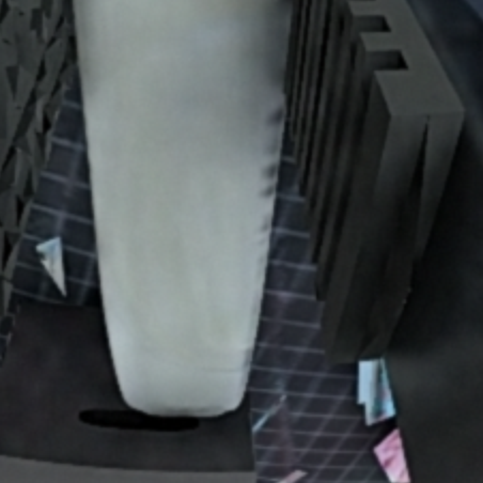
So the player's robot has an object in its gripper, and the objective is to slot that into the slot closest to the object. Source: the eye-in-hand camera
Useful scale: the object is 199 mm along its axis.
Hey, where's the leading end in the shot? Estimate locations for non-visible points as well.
(182,413)
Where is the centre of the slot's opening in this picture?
(138,420)
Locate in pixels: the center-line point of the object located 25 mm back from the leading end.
(183,366)
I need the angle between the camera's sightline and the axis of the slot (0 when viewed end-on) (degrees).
36
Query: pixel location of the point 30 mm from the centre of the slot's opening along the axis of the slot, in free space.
(136,332)
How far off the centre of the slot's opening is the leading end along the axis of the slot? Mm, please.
3.5 mm
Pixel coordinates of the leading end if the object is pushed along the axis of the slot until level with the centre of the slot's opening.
(182,422)
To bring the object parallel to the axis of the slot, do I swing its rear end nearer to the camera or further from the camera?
Further
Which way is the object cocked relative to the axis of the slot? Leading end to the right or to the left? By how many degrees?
1 degree right
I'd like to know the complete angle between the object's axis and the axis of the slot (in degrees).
15
